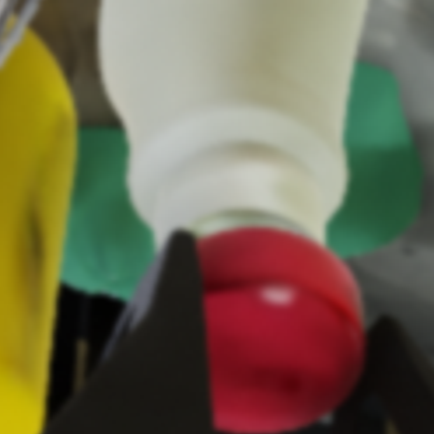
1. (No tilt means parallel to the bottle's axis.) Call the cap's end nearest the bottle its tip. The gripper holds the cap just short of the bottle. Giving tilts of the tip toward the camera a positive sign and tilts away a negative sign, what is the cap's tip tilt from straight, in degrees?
-12°
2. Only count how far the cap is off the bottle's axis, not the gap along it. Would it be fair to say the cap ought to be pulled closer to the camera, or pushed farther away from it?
pushed
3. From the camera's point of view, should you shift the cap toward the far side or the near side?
The far side
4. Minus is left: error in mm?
2.2 mm
